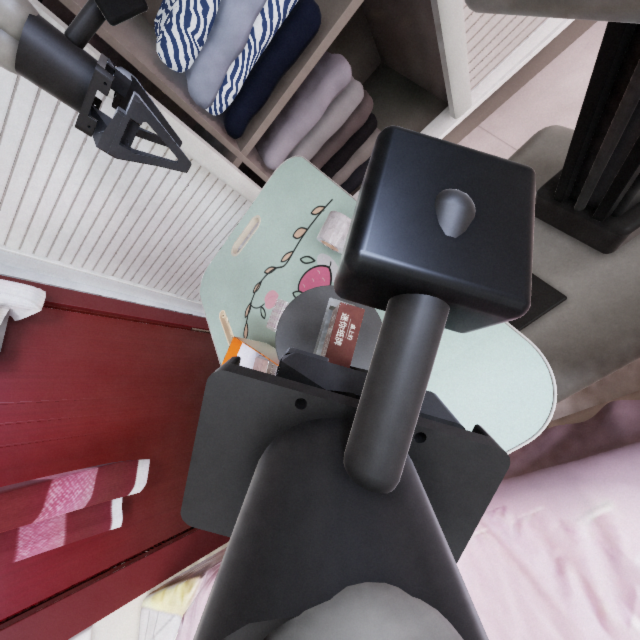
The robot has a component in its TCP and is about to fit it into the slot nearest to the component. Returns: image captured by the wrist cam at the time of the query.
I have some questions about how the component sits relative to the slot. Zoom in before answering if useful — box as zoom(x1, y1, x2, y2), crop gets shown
zoom(230, 260, 410, 440)
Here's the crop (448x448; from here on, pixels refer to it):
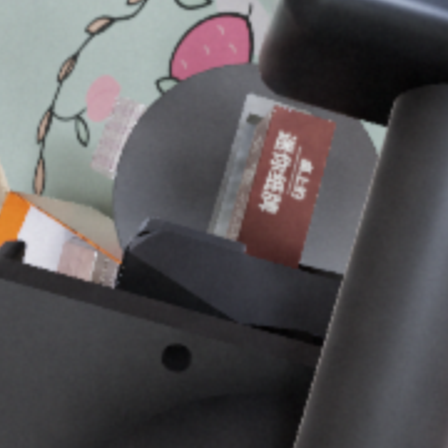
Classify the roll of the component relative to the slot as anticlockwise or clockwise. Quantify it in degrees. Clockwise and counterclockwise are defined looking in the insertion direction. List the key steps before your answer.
Across its leading end, its midline runs from [235, 300] to [281, 131]
Matched to the slot, that would run from [234, 300] to [282, 131]
So it's rolled about 1° anticlockwise
So: 1 degree anticlockwise
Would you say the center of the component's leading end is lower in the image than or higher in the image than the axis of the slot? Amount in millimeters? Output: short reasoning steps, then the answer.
Leading end at [259, 214], slot at [253, 197]
Gap along the axis ≈ 22.9 mm
Pushed straight in, it lands at [249, 215]
Its miss has a component of 17.6 px toward the bottom of the picture
Scale that way ≈ 2.57 px/mm
Offset = 17.6 / 2.57 = 6.8 mm
So: 6.8 mm lower
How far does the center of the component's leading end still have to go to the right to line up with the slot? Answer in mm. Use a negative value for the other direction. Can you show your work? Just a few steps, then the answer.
Leading end at [259, 214], slot at [253, 197]
Gap along the axis ≈ 22.9 mm
Pushed straight in, it lands at [249, 215]
Its miss has a component of 3.5 px to the left
Scale that way ≈ 2.53 px/mm
Offset = 3.5 / 2.53 = 1.4 mm
So: 1.4
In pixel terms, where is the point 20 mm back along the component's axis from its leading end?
[267, 215]
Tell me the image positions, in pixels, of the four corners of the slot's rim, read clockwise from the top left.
[249, 112], [301, 128], [257, 286], [202, 270]
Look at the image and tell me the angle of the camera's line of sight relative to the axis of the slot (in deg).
9
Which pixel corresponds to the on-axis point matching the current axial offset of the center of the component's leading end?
[262, 195]
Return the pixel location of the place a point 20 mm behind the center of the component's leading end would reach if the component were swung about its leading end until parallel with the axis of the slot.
[269, 213]
